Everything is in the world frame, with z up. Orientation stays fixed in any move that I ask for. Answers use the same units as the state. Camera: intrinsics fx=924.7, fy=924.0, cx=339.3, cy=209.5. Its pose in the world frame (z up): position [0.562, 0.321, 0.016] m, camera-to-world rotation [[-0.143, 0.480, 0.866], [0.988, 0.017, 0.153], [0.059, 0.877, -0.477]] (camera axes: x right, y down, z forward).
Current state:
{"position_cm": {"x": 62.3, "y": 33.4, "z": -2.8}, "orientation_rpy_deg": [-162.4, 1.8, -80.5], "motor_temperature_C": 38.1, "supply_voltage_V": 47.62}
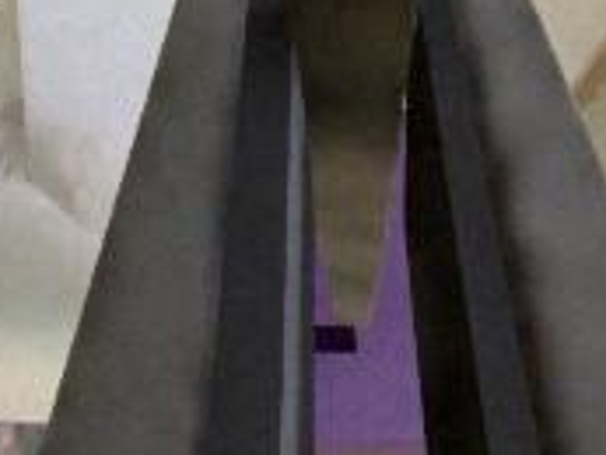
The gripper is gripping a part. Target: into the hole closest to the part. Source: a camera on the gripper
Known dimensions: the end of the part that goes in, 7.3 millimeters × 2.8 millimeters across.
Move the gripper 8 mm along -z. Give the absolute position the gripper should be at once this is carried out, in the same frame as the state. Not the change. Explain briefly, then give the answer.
Now at {"x": 62.3, "y": 33.4, "z": -2.8}
Move by {"x": 0.0, "y": 0.0, "z": -0.8}
x: 62.3 + 0.0 = 62.3
y: 33.4 + 0.0 = 33.4
z: -2.8 - 0.8 = -3.6
Answer: {"x": 62.3, "y": 33.4, "z": -3.6}
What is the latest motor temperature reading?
38.1 C
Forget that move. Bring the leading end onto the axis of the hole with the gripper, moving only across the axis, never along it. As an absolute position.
{"x": 62.3, "y": 33.2, "z": -2.8}
